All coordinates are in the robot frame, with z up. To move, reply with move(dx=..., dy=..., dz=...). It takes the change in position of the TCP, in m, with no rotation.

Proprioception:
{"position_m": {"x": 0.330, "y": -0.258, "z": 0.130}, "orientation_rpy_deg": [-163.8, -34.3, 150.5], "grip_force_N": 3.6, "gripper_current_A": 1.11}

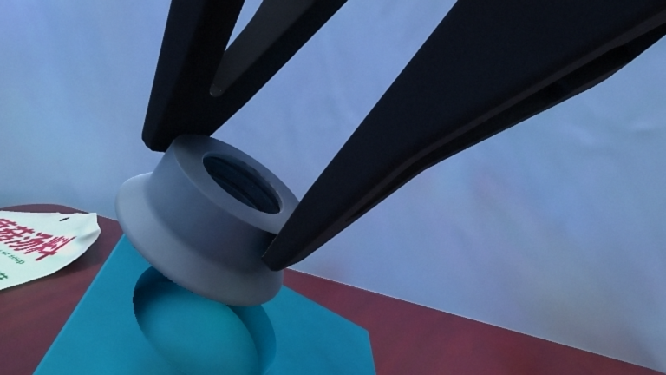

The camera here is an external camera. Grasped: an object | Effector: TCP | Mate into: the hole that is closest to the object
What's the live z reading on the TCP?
0.130 m
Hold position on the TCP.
move(dx=0.000, dy=0.000, dz=0.000)
